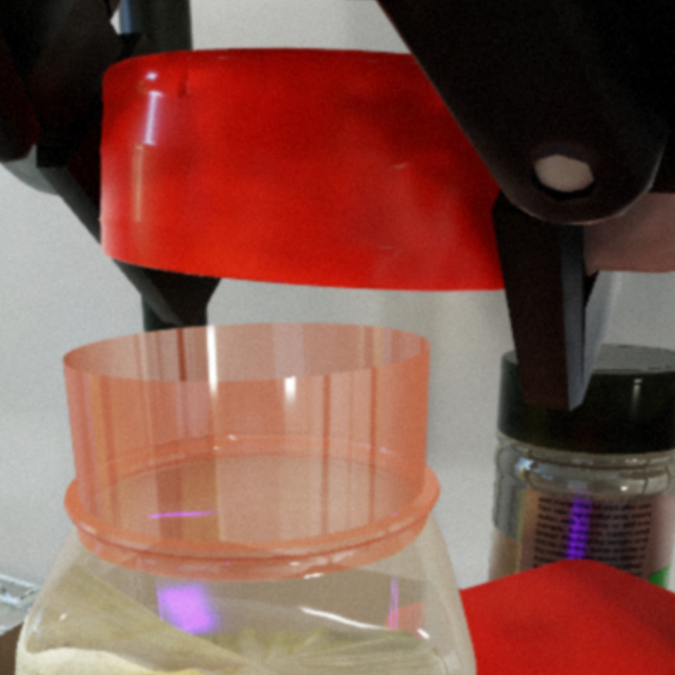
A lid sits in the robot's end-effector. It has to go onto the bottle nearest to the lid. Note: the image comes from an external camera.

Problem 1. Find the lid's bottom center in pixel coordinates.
[320, 261]

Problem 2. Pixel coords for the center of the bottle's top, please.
[250, 475]

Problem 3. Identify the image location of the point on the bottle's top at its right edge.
[438, 471]

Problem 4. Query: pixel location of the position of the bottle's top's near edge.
[241, 551]

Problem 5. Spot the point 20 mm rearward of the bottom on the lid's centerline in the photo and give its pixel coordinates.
[336, 86]

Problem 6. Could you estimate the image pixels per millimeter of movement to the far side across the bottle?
2.2

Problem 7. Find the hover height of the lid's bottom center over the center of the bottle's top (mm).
29.0 mm

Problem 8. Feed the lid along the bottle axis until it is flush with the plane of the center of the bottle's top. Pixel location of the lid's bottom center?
[321, 476]

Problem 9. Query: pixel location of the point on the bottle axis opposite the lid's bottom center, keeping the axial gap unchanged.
[242, 264]

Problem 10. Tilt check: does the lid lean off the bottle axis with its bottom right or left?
left

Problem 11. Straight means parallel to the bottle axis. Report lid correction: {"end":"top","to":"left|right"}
{"end":"top","to":"left"}

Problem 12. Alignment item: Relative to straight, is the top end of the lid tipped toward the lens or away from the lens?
The top end is tipped 2° toward the lens.

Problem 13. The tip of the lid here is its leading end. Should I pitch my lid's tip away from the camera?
No.

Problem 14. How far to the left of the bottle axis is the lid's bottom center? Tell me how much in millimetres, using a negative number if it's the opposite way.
-10.1

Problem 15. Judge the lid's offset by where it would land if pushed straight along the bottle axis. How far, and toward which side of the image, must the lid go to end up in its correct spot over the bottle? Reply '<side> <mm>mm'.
left 10.1mm
